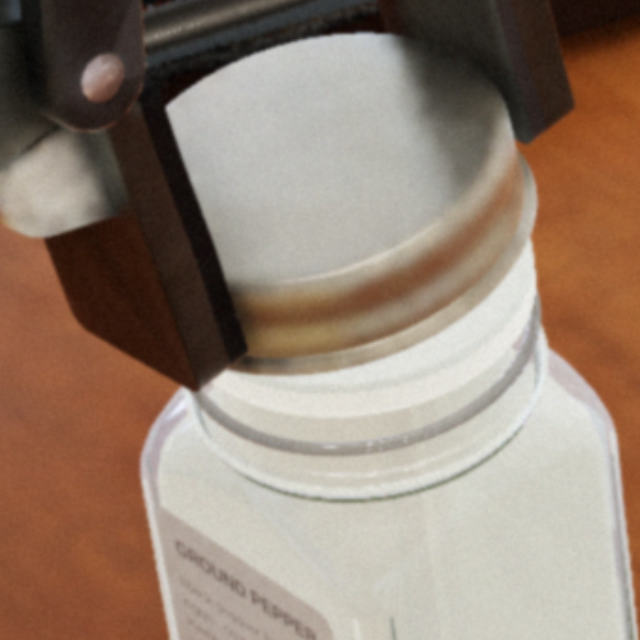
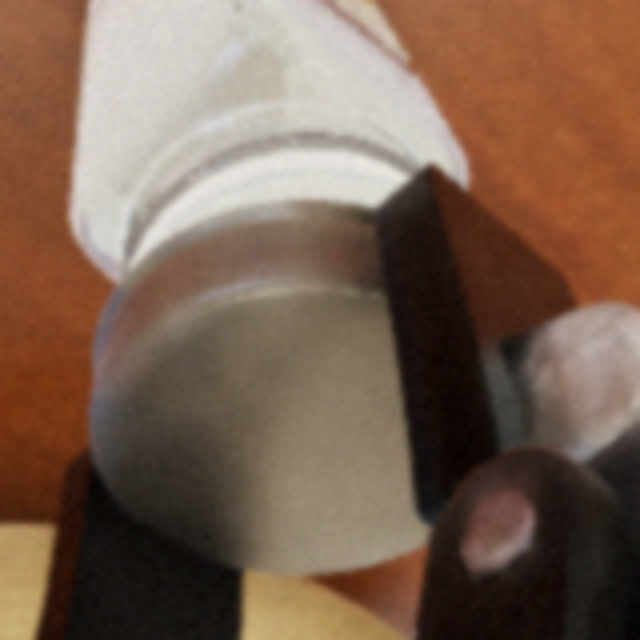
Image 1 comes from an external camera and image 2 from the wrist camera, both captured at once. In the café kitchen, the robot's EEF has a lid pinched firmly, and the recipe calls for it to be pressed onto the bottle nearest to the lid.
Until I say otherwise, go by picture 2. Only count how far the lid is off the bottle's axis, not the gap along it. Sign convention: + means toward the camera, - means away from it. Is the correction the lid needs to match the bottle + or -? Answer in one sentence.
The correction is +.
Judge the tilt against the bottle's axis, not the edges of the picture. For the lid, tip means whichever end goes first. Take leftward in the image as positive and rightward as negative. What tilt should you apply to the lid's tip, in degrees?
6.8°
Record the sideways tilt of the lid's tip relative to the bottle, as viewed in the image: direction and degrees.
Right, 6.8°
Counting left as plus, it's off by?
1.3 mm
